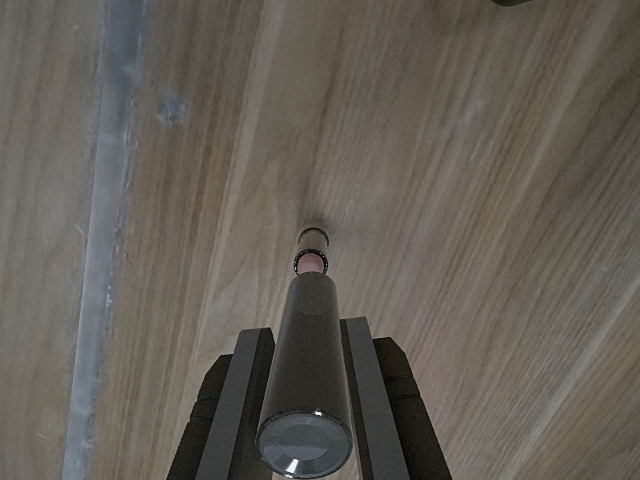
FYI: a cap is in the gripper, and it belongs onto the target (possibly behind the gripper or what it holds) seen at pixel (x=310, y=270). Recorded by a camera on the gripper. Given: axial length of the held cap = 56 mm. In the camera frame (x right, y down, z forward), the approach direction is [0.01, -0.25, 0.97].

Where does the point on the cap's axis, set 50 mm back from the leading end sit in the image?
(306, 416)
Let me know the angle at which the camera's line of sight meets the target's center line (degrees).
21°
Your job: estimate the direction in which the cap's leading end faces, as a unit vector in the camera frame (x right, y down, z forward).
[0.00, -0.32, 0.95]
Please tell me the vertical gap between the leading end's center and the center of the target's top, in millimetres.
19.4 mm
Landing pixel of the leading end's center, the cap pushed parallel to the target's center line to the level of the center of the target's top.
(314, 274)
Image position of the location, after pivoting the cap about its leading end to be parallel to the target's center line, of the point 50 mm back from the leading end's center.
(304, 402)
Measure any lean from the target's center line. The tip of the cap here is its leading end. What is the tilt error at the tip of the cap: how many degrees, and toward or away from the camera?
4° toward the camera
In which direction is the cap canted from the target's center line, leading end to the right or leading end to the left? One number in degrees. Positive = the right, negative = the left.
-1
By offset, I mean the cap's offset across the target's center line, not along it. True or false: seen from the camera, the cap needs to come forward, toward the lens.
True
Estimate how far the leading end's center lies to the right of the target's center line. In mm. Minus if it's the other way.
1.8
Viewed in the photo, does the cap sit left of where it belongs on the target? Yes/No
No
